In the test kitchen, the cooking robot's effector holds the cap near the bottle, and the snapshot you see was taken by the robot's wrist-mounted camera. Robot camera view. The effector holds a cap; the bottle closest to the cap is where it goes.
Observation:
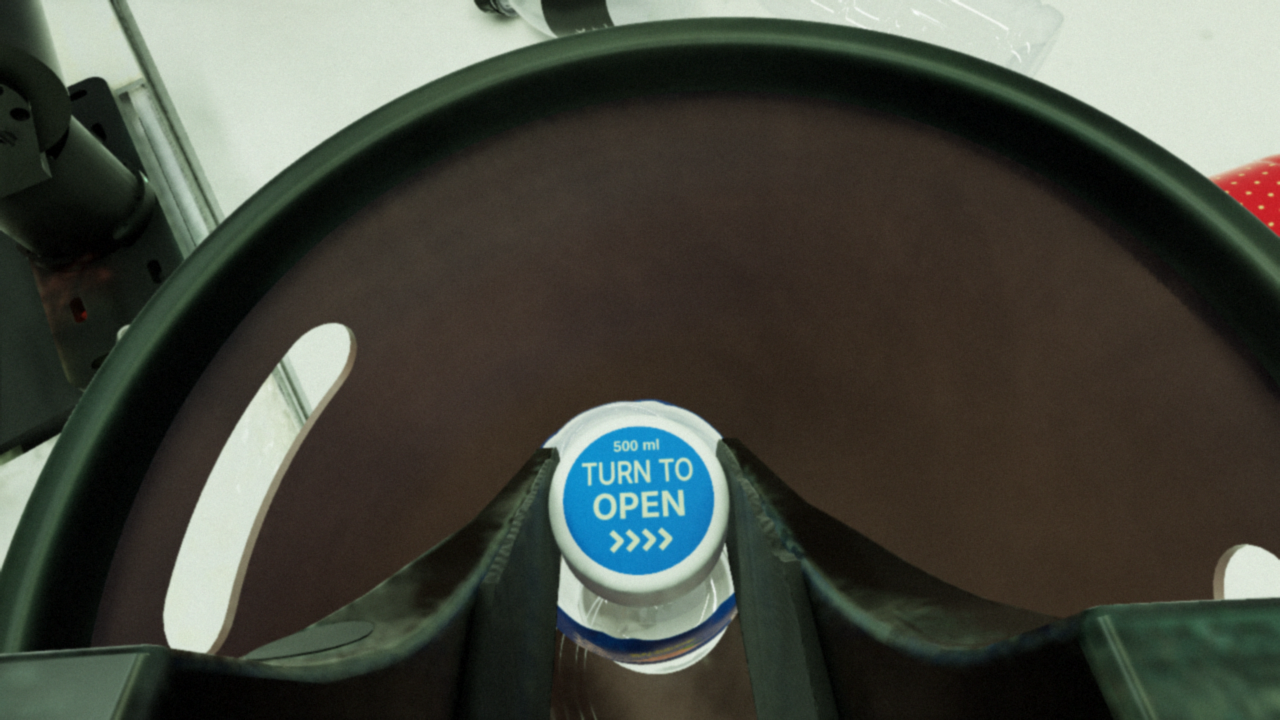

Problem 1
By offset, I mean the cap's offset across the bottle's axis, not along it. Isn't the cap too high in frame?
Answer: No

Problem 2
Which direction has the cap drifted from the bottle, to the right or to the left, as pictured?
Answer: It has drifted to the right.
